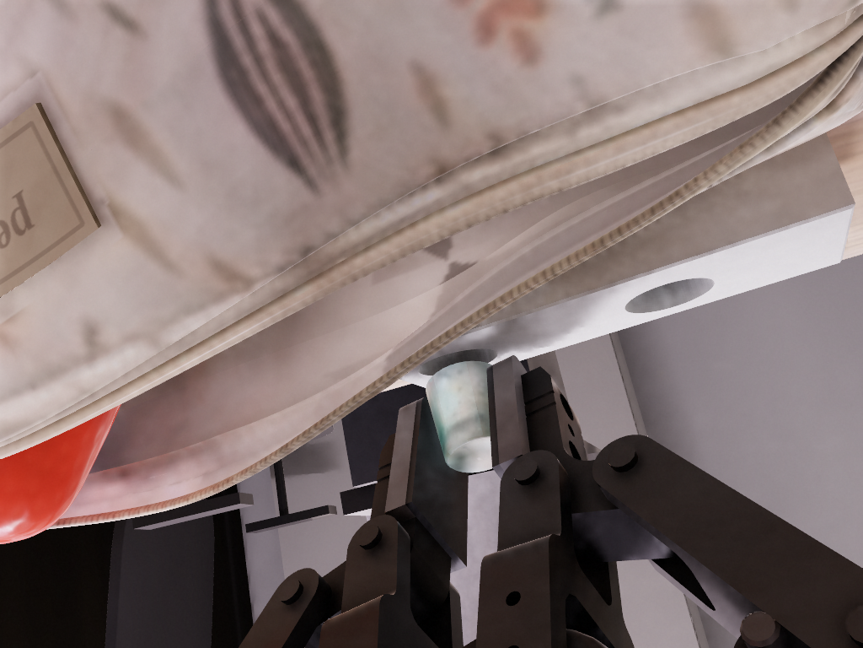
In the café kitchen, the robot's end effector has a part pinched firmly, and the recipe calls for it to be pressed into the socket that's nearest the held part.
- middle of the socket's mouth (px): (458, 362)
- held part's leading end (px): (463, 384)
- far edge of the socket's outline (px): (460, 372)
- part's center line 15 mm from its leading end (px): (476, 437)
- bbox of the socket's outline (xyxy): [418, 349, 497, 375]
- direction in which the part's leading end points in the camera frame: [-0.17, -0.76, 0.62]
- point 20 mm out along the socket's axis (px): (475, 442)
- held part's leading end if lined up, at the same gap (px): (462, 384)
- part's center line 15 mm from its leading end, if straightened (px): (476, 444)
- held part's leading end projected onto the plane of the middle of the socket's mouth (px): (458, 362)
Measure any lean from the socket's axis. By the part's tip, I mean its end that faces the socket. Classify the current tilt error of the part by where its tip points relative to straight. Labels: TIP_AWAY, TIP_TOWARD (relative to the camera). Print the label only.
TIP_AWAY
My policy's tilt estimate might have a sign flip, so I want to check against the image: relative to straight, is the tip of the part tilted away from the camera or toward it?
The tip is tilted away from the camera.
